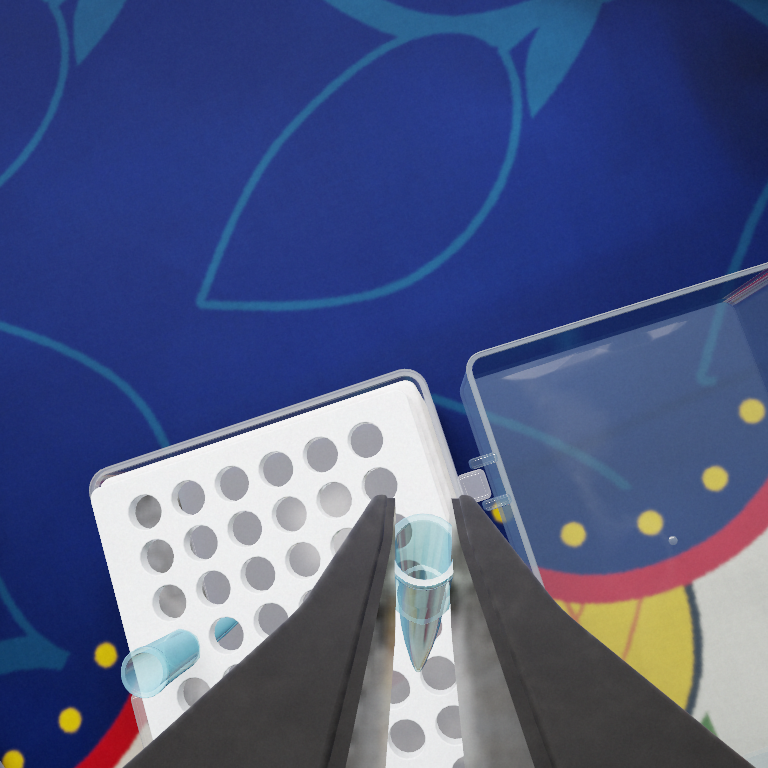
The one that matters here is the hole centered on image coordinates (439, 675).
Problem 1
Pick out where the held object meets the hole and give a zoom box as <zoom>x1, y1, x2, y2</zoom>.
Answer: <zoom>350, 568, 550, 768</zoom>
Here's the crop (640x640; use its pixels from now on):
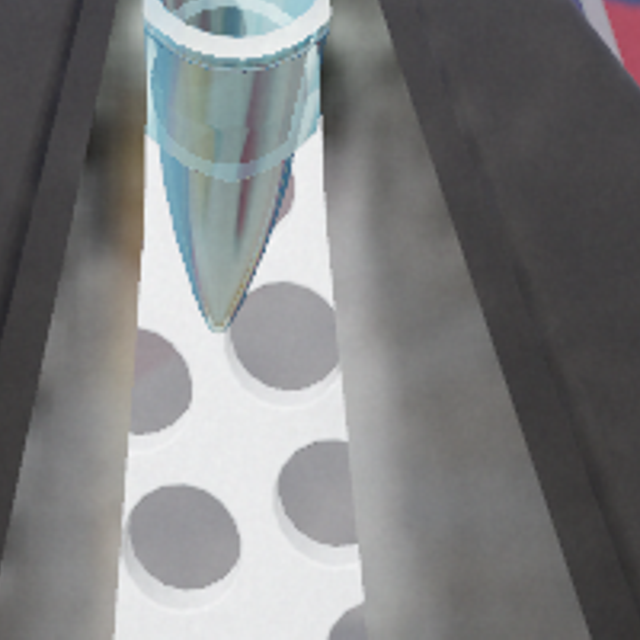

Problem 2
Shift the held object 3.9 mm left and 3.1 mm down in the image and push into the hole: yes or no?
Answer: No. That move goes the wrong way. Tilt the held object's tail end 5° left and 25° down in the image, pivoting on its leading end. Shift the held object 3.9 mm right and 3.1 mm down in the image. Then push it straight in.

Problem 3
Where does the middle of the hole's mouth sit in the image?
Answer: (285, 345)

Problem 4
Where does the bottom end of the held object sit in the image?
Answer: (217, 321)

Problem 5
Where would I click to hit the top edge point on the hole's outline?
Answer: (284, 283)

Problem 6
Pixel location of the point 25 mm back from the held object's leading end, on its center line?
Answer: (222, 226)

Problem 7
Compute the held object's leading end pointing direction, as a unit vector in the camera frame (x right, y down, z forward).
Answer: [0.03, 0.52, 0.85]

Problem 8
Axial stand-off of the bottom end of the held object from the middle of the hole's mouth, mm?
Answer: Hard to tell from nearly end-on: roughly 3 to 22 mm. A side view would help.

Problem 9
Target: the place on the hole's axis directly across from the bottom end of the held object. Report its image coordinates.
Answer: (279, 374)

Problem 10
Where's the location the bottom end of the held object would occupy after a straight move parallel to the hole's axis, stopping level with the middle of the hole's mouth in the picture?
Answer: (226, 295)

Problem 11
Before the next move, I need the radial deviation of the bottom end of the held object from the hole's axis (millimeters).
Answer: 5.0
